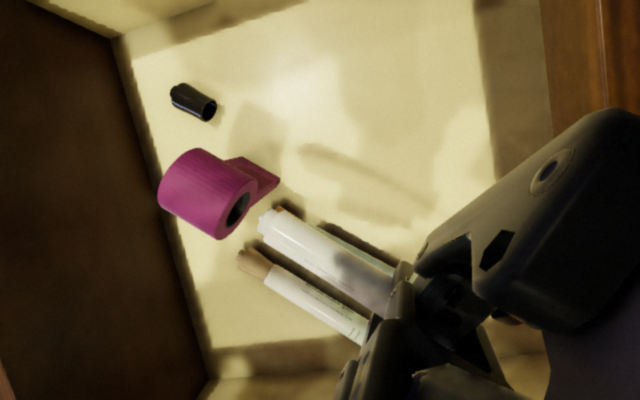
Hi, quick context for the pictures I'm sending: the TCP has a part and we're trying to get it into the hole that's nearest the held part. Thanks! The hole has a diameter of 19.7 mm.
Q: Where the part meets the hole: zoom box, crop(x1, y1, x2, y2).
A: crop(210, 110, 400, 300)
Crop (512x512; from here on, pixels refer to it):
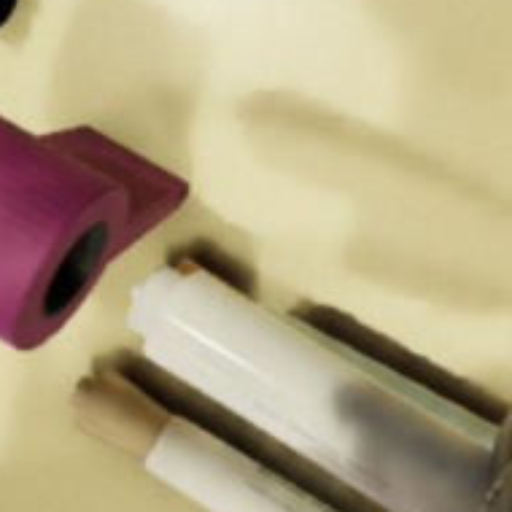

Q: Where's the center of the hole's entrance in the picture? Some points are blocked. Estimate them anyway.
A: x=76, y=269

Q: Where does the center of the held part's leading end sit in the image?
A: x=133, y=287

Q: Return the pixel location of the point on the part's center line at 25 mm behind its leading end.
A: x=244, y=357

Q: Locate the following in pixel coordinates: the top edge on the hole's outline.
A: x=103, y=226

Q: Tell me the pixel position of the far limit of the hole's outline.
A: x=88, y=275

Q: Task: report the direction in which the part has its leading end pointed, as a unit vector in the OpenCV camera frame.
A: [-0.85, -0.49, 0.22]

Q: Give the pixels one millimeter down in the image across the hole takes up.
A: 5.2

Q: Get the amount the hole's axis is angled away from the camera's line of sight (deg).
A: 73

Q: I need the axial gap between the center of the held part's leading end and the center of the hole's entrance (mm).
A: 12.8

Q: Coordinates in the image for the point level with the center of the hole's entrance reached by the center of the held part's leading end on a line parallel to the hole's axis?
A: x=74, y=253

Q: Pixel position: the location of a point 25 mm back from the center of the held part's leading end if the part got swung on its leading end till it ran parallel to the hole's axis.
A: x=249, y=355

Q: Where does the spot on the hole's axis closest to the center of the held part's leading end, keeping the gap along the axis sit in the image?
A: x=132, y=302

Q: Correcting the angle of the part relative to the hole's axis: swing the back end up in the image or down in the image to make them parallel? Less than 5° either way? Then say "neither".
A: neither

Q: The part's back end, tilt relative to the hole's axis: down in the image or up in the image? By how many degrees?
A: 2° down

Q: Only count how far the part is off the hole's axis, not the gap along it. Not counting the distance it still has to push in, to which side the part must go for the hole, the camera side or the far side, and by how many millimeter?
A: To the far side, 6.7 mm.

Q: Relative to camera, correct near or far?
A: Far

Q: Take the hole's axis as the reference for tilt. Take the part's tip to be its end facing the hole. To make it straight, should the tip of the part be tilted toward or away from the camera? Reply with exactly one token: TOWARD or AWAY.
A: TOWARD

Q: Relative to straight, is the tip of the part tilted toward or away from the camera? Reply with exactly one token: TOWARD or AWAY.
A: AWAY
